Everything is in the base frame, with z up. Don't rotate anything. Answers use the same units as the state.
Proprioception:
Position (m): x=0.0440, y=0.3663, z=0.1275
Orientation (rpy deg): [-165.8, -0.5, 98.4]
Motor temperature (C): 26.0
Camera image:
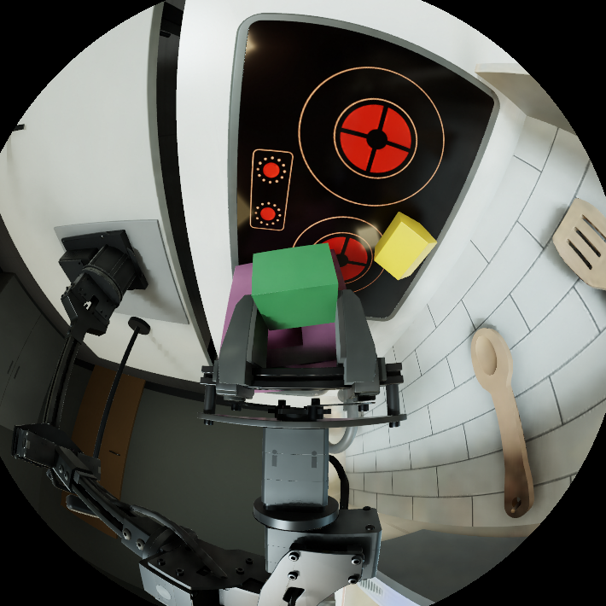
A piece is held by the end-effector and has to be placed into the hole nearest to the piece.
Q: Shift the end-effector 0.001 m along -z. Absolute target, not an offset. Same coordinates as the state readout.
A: x=0.0440, y=0.3663, z=0.1265
